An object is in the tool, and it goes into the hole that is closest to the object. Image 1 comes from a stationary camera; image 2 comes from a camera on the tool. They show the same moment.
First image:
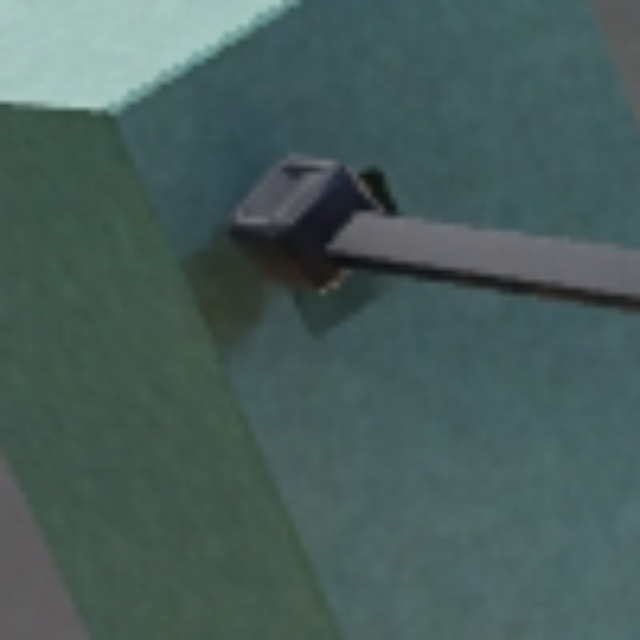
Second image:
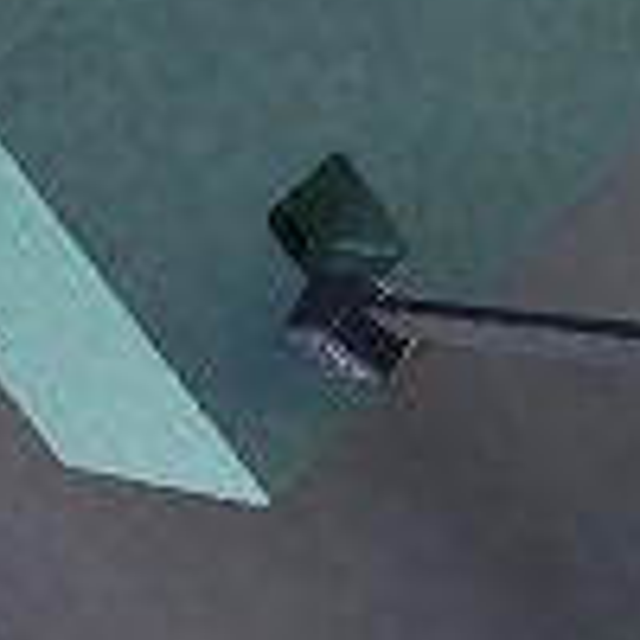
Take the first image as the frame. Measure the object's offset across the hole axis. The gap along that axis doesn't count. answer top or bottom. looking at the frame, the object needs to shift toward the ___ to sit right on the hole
bottom

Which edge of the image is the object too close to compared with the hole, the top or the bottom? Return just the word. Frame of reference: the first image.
top

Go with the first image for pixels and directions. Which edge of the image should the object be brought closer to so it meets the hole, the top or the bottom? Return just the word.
bottom

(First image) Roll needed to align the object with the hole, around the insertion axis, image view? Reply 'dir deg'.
cw 16

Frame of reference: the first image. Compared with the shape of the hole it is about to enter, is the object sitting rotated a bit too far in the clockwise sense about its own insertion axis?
No

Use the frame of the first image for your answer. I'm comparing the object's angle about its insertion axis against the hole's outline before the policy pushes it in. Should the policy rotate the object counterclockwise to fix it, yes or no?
No.

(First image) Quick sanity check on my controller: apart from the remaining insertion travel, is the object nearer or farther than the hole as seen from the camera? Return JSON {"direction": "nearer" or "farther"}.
{"direction": "nearer"}
